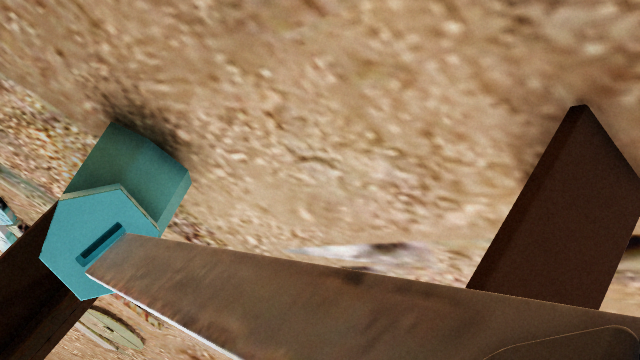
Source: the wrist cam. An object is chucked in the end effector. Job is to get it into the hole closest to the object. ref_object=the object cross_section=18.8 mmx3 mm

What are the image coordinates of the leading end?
[108, 254]

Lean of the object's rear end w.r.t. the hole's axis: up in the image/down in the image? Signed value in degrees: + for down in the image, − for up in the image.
-6.4

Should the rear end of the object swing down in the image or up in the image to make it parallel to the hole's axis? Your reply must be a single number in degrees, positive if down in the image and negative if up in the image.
6.4

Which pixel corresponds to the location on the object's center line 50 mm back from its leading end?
[139, 265]

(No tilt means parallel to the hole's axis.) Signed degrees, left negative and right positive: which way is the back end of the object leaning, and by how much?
+9.5°

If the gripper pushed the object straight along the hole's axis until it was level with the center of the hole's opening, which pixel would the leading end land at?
[107, 240]

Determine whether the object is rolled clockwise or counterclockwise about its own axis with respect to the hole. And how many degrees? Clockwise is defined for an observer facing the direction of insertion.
Counterclockwise, 1.9°

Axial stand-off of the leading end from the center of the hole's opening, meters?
Hard to tell when looking along the axis: probably 0.024 to 0.055 m. A look from the side would settle it.

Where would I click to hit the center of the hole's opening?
[100, 244]

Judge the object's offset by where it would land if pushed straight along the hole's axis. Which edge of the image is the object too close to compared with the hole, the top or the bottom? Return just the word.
top

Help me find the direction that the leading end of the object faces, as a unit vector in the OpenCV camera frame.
[-0.43, 0.03, 0.90]
